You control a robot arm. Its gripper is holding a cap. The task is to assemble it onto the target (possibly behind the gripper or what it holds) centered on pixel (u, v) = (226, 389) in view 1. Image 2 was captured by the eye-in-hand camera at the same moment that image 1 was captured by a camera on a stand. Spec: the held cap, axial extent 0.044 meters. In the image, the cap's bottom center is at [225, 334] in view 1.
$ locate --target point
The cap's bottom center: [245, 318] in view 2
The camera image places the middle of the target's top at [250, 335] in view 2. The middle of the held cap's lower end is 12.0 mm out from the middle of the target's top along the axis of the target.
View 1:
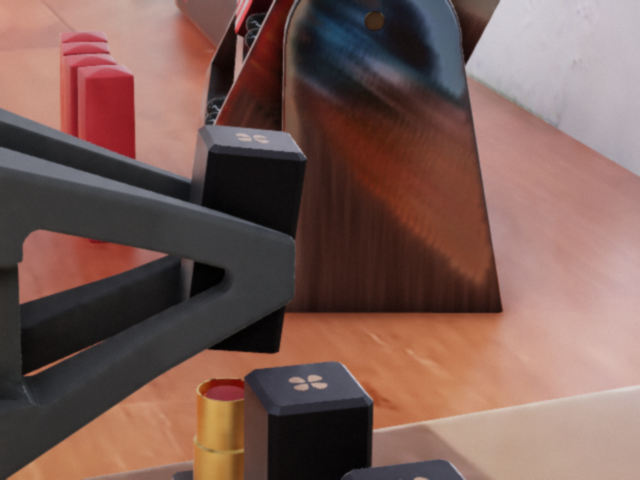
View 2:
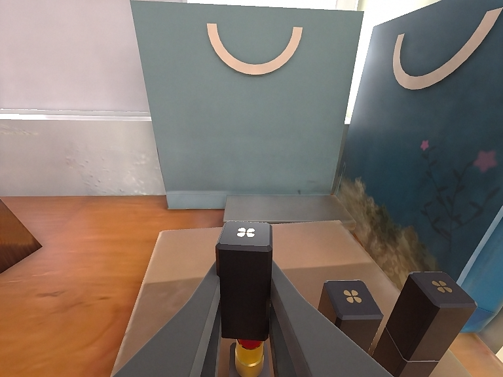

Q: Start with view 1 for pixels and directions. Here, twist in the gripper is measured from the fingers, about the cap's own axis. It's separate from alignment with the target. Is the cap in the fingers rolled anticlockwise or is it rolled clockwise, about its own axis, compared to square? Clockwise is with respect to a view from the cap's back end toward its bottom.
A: Clockwise
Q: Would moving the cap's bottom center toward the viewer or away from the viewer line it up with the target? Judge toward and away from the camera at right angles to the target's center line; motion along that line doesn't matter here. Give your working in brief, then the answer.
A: View 1: bottom at [225, 334], target at [226, 389]
View 2: bottom at [245, 318], target at [250, 335]
Let g be the gap along the axis, d the offset away from view 1's camera, and s the offset to the right in view 1
s ≈ -0.2 mm
In view 1 it looks 12.0 mm out along the axis: 0.92 g + 0.4 d = 12.0
In view 2 it looks -2.4 mm across the axis (right is positive): -0.98 d + 0.18 s = -2.4
Solving: g = 12.0 mm, d = 2.4 mm
Final answer: Toward
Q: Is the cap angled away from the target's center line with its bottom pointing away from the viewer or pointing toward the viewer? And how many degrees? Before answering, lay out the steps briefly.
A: If it were straight, the cap would be seen about 68° from end-on
It's seen about 71° from end-on
Its back end leans 71 - 68 = 3° away from the viewer, so its bottom points toward the viewer
Final answer: 3° toward
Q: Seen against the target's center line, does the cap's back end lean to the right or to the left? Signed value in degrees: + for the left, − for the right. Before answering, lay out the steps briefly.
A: Bottom at [225, 334]
30 mm back along its center line: [243, 201]
If it were straight, that would be at [226, 202]
The difference has a component of 17.6 px to the right
At about 4.73 px/mm, that's 17.6 / 4.73 = 3.7 mm
Its back end leans asin(3.7 / 30) = 7° that way, so its bottom points to the left
Final answer: -7
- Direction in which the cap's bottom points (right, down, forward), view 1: [-0.14, 0.95, 0.28]
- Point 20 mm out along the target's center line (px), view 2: [251, 307]
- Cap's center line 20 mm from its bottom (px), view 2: [245, 282]
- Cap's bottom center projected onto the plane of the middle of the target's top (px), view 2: [245, 334]
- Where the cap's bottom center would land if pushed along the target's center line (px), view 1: [225, 385]
